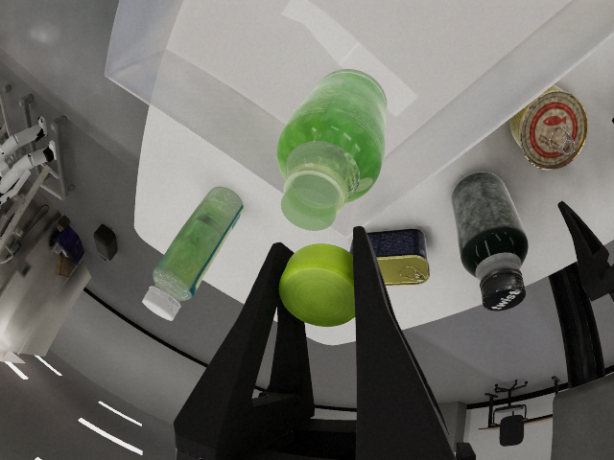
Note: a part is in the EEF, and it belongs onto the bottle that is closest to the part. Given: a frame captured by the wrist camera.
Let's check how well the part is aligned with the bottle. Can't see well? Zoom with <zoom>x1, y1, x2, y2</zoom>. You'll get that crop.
<zoom>200, 120, 420, 340</zoom>
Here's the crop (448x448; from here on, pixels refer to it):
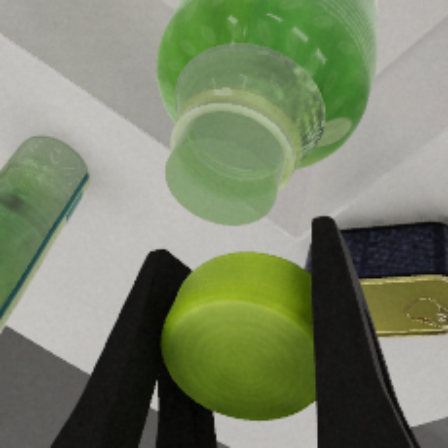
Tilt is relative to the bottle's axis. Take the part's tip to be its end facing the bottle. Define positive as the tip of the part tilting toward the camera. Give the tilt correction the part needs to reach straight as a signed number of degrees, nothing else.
18
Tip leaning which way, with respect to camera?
Away from the camera.
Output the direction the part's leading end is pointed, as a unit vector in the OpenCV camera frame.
[0.24, -0.46, 0.86]
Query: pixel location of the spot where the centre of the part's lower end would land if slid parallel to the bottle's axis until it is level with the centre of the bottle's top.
(286, 204)
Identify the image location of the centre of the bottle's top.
(219, 185)
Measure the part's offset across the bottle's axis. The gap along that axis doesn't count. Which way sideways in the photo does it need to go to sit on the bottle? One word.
left
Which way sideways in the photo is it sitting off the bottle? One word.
right
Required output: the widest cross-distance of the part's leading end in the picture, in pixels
165
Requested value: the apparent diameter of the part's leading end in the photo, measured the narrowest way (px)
127
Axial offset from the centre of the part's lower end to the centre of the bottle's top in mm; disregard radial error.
31.4 mm
